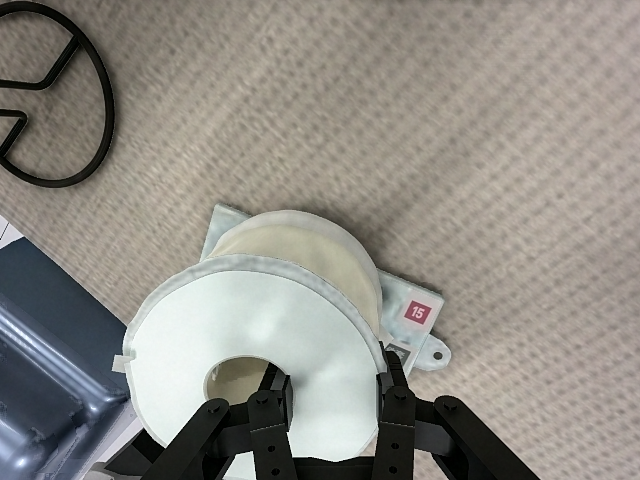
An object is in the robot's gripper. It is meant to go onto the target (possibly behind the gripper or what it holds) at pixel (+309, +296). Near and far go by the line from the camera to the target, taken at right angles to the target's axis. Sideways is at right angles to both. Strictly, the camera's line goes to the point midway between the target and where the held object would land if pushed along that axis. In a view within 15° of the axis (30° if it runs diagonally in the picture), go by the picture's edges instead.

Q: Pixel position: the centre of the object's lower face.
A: (286, 298)
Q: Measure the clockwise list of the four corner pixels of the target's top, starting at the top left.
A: (213, 203), (449, 298), (402, 387), (189, 295)
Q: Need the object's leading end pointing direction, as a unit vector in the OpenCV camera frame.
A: [0.13, -0.29, 0.95]
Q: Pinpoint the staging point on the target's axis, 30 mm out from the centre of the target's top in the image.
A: (299, 315)
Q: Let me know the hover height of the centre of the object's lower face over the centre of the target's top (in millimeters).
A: 7.5 mm
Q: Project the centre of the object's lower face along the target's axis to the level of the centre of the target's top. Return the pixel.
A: (289, 293)
